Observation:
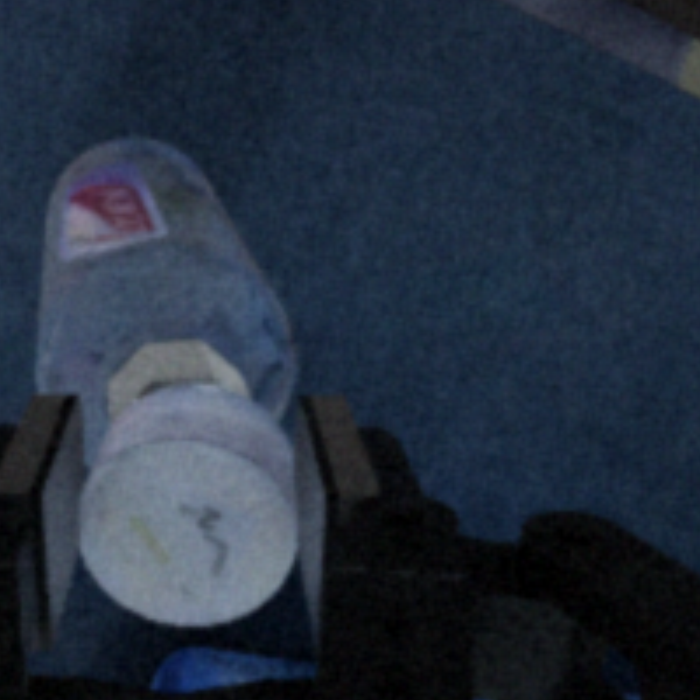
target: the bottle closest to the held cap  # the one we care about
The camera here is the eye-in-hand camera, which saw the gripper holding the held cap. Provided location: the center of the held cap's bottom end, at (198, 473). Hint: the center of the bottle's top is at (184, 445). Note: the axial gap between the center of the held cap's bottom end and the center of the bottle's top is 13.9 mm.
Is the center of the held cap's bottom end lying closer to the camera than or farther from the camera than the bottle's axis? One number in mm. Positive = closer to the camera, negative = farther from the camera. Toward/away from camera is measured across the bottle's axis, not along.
1.4
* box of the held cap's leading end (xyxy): [100, 381, 298, 557]
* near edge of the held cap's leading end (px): (176, 382)
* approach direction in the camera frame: [-0.10, -0.30, 0.95]
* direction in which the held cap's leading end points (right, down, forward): [0.11, -0.29, 0.95]
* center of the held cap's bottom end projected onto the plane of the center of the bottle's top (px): (188, 436)
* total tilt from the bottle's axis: 12°
